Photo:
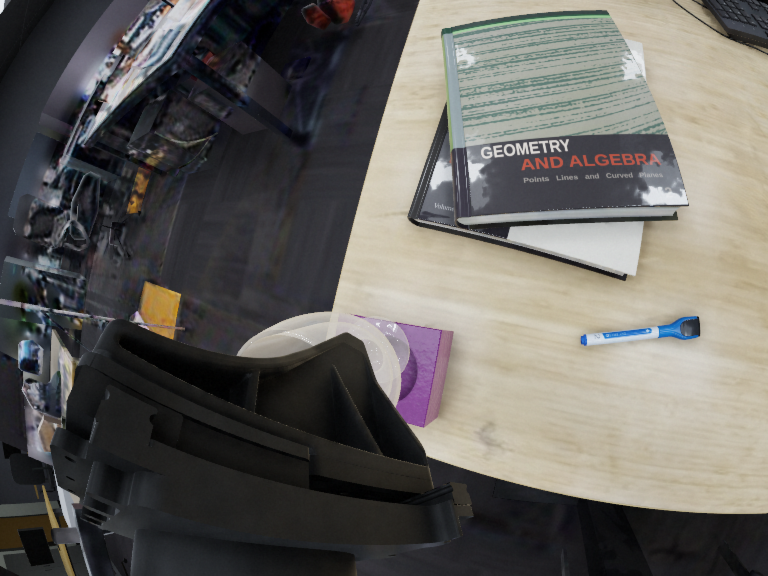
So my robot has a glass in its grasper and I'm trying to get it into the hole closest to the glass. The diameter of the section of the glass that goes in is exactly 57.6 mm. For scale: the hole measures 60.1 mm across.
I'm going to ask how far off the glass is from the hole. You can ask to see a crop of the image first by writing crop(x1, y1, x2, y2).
crop(320, 280, 490, 450)
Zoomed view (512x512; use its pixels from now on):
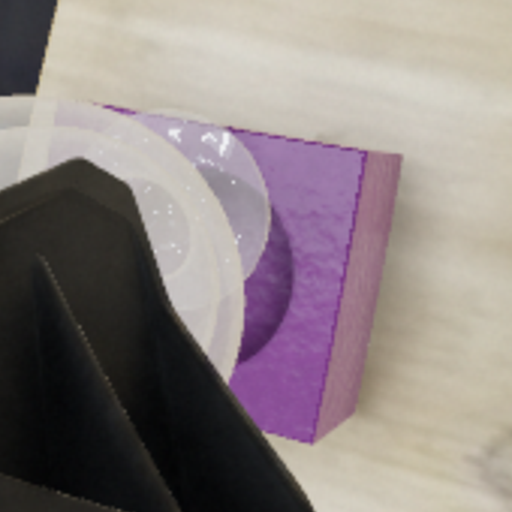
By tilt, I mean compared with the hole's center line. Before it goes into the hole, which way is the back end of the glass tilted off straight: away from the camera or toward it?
The back end is tilted 5.8° toward the camera.
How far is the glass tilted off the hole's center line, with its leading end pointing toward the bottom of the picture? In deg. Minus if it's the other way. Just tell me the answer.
-12.5
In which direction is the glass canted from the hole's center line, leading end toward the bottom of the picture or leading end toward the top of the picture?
Up
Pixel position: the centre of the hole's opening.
[195, 270]
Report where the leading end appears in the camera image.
[171, 209]
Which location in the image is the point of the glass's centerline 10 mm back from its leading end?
[159, 217]
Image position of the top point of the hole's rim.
[183, 167]
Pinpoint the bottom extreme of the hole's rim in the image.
[206, 372]
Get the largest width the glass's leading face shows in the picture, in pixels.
203 px
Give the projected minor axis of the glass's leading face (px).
186 px
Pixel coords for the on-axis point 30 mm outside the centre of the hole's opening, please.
[146, 278]
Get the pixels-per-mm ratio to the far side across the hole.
3.1
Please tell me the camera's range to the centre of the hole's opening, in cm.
29.0 cm
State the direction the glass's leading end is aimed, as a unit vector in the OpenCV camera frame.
[0.30, -0.05, 0.95]
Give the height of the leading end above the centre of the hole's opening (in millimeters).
8.7 mm
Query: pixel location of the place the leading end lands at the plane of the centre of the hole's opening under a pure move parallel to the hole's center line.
[184, 208]
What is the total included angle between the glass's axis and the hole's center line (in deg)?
13.8°
